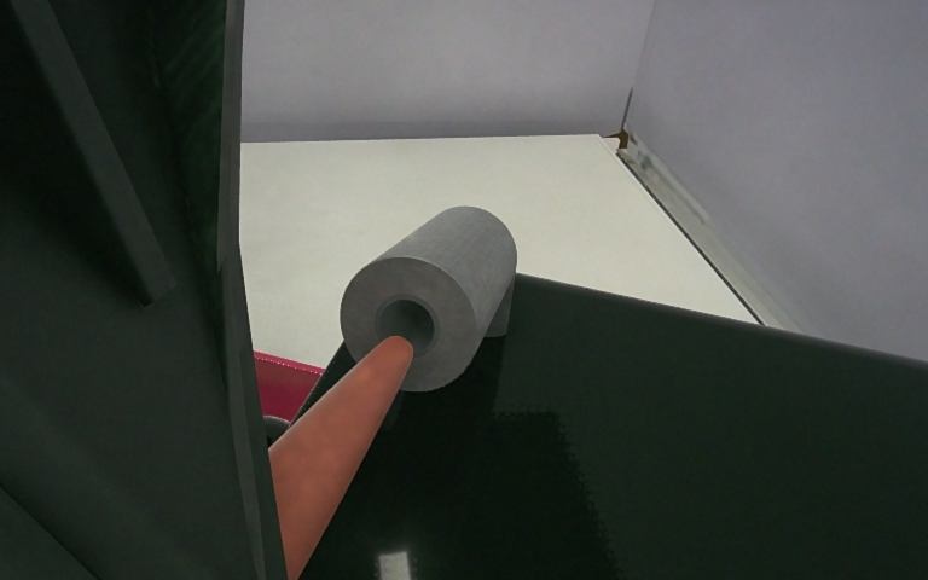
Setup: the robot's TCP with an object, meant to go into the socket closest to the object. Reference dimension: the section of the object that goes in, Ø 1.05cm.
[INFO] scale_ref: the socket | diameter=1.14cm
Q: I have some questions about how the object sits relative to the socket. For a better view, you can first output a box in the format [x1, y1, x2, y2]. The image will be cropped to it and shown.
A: [280, 240, 520, 480]
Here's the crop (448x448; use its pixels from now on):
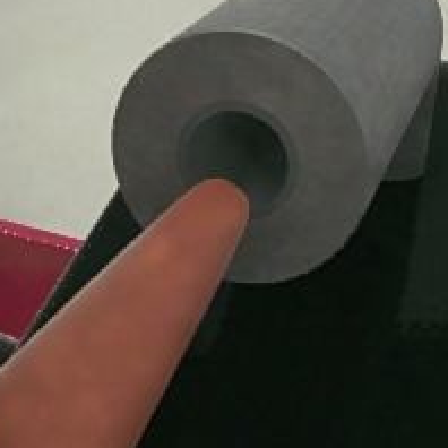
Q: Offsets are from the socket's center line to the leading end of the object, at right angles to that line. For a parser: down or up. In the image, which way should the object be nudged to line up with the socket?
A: up
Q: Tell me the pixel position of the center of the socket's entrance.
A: (237, 161)
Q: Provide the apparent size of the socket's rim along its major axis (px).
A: 107 px
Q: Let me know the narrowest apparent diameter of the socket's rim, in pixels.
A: 95 px
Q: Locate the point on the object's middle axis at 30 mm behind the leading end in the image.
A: (103, 360)
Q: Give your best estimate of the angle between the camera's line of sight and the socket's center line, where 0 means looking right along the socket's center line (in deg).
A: 27.4 deg
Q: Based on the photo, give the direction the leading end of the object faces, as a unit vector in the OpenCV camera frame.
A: [0.20, -0.30, 0.93]
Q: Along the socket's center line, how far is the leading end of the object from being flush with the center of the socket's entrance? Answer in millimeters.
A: 9 mm
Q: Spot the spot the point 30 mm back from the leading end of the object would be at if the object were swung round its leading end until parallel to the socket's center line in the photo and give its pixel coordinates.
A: (96, 358)
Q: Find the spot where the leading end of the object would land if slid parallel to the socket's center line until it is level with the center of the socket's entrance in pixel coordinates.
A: (250, 168)
